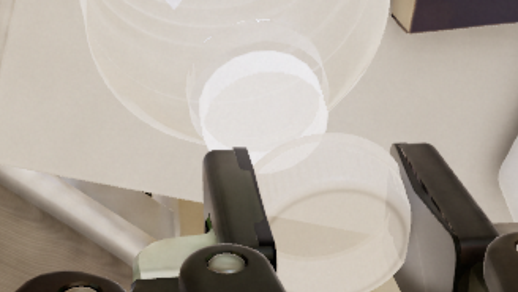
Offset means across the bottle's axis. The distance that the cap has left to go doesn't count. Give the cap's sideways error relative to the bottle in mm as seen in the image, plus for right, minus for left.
+6 mm
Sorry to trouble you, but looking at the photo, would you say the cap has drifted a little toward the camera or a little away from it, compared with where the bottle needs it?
away
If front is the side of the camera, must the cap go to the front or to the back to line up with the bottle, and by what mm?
To the front, 6 mm.
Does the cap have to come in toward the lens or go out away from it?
in
